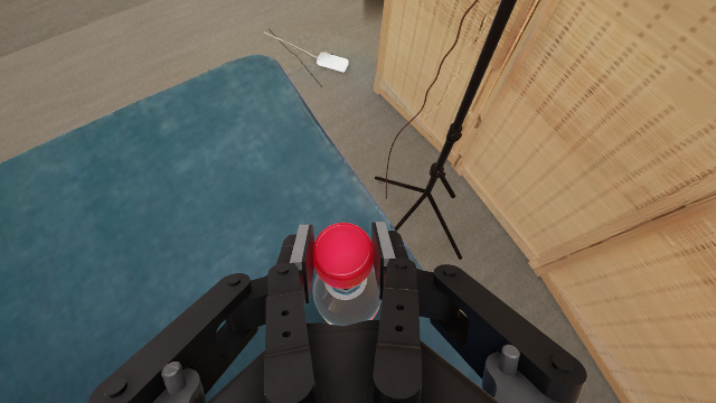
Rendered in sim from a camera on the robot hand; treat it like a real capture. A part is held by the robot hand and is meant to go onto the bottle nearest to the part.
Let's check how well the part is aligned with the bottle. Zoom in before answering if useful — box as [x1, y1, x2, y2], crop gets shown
[280, 210, 400, 330]
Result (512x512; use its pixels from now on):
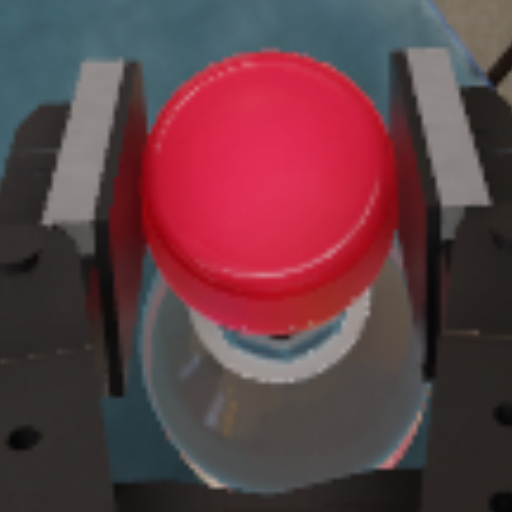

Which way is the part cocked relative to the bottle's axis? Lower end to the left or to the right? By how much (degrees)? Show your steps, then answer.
Lower end at (271, 206)
10 mm back along its center line: (269, 184)
If it were straight, that would be at (268, 186)
The difference has a component of 1.4 px to the right
At about 8.34 px/mm, that's 1.4 / 8.34 = 0.2 mm
Its top leans asin(0.2 / 10) = 1° that way, so its lower end points to the left
Answer: left, 1°

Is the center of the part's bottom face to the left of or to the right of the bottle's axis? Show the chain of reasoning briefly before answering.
Lower end at (271, 206), bottle at (275, 266)
Gap along the axis ≈ 53.8 mm
Pushed straight on, it lands at (283, 288)
Its miss has a component of 8.5 px to the right
Scale that way ≈ 6.21 px/mm
Offset = 8.5 / 6.21 = 1.4 mm
Answer: right

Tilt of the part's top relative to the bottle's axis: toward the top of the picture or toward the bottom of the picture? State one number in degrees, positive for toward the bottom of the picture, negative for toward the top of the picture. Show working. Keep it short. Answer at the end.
Lower end at (271, 206)
10 mm back along its center line: (269, 184)
If it were straight, that would be at (268, 186)
The difference has a component of 2.3 px toward the top of the picture
At about 8.25 px/mm, that's 2.3 / 8.25 = 0.3 mm
Its top leans asin(0.3 / 10) = 2° that way, so its lower end points toward the bottom of the picture
Answer: -2

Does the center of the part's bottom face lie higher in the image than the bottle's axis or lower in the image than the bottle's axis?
lower

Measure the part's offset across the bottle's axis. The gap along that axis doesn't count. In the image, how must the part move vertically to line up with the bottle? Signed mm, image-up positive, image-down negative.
+3.5 mm
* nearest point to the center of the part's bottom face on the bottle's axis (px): (260, 179)
